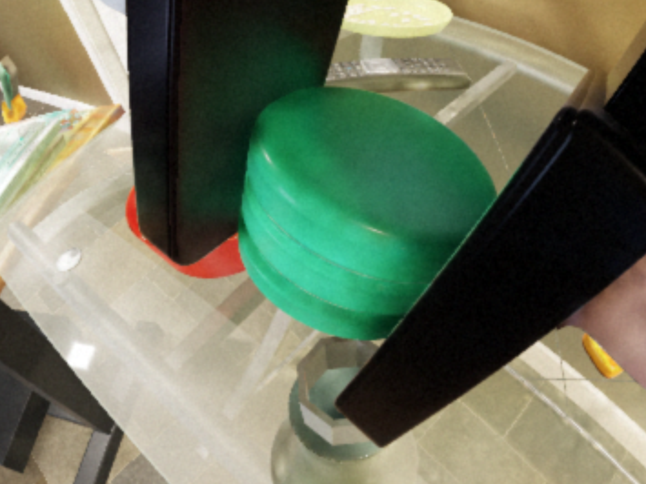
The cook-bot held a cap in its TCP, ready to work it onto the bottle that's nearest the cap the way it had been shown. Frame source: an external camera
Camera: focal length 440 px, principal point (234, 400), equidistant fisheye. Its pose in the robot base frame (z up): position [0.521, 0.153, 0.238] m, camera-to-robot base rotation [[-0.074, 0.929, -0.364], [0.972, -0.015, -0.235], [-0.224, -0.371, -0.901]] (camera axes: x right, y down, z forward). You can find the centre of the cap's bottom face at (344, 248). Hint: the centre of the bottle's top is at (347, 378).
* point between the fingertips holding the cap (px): (304, 287)
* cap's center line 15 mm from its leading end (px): (385, 151)
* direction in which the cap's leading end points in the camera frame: [-0.08, 0.36, 0.93]
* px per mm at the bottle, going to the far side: 4.8
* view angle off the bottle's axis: 25°
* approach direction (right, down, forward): [0.22, 0.37, 0.90]
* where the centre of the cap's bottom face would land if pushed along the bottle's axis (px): (345, 377)
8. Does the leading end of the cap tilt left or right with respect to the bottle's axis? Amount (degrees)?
left, 17°
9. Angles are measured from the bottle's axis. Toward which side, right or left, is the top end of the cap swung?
right
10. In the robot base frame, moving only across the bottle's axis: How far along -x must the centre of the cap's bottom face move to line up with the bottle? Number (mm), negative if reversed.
-0.1
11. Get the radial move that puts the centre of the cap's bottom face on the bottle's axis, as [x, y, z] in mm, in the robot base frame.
[0.1, 0.3, 0.0]
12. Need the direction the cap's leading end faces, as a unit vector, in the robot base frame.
[0.00, -0.30, -0.95]
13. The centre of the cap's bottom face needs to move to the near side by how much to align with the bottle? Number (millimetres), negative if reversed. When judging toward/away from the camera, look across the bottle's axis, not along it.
0.1
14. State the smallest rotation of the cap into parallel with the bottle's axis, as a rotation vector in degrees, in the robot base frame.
[17, 0, 0]
